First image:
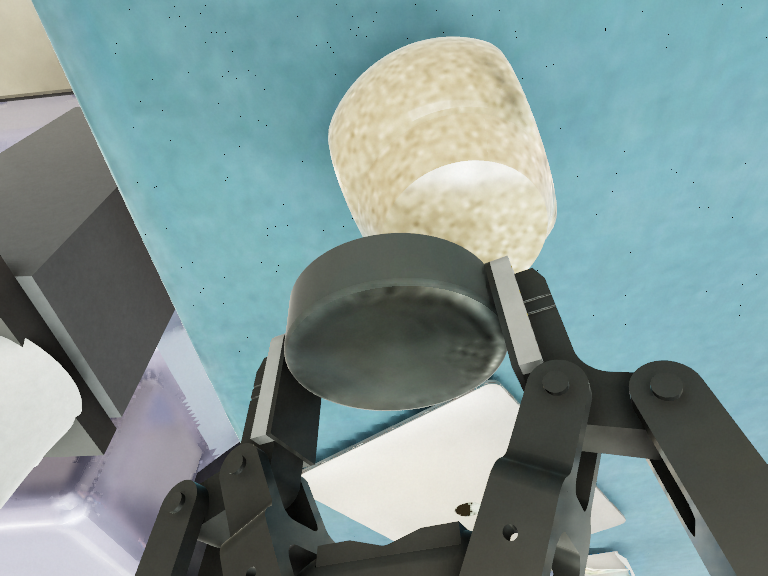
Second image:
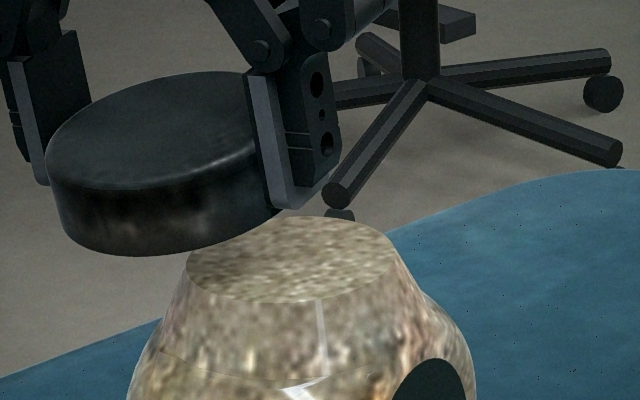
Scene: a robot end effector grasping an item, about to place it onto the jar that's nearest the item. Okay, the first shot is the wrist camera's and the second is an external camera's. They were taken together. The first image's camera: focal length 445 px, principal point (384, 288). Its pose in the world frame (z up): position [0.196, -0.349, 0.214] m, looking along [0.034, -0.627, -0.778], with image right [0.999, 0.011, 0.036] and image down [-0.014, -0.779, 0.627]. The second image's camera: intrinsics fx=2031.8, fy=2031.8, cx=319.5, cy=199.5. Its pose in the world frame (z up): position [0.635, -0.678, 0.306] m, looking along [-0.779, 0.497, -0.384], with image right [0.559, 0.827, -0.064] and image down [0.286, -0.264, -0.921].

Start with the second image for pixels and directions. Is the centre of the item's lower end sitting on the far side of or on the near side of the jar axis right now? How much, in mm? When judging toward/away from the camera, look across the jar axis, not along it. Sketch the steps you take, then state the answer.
The second image: leading end at (184, 191), jar at (290, 257)
The first image: leading end at (393, 309), jar at (464, 239)
Let g be the gap along the axis, d the offset away from the second image's camera, and s the offset to the right in the second image
s ≈ -25.8 mm
In the second image it looks 19.3 mm out along the axis: 0.91 g + 0.41 d + 0.01 s = 19.3
In the first image it looks 14.2 mm out along the axis: 0.57 g - 0.64 d - 0.51 s = 14.2
Solving: g = 15.9 mm, d = 12.5 mm
=> Far side, 12.5 mm
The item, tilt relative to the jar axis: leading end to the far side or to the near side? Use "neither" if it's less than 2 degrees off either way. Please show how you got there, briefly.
Leading end at (184, 191)
10 mm back along its center line: (175, 157)
If it were straight, that would be at (180, 155)
The difference has a component of 1.3 px to the near side
At about 1.39 px/mm, that's 1.3 / 1.39 = 0.9 mm
Its back end leans asin(0.9 / 10) = 5° that way, so its leading end points to the far side
=> Far side
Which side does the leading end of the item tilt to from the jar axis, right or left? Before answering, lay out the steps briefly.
Leading end at (184, 191)
10 mm back along its center line: (175, 157)
If it were straight, that would be at (180, 155)
The difference has a component of 5.0 px left
At about 3.89 px/mm, that's 5.0 / 3.89 = 1.3 mm
Its back end leans asin(1.3 / 10) = 7° that way, so its leading end points right
=> Right
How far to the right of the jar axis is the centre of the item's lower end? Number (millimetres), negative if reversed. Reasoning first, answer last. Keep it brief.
Leading end at (184, 191), jar at (290, 257)
Gap along the axis ≈ 15.9 mm
Pushed straight on, it lands at (189, 247)
Its miss has a component of 99.3 px left
Scale that way ≈ 3.85 px/mm
Offset = 99.3 / 3.85 = 25.8 mm
=> -25.8
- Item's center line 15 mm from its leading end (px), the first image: (396, 348)
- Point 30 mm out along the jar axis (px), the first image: (483, 298)
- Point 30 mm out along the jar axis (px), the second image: (281, 149)
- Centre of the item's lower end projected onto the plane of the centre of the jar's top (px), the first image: (391, 279)
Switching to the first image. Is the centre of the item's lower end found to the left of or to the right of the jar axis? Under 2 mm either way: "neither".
Left
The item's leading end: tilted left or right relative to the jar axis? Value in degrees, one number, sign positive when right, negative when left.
1
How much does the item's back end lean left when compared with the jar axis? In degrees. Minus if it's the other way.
1
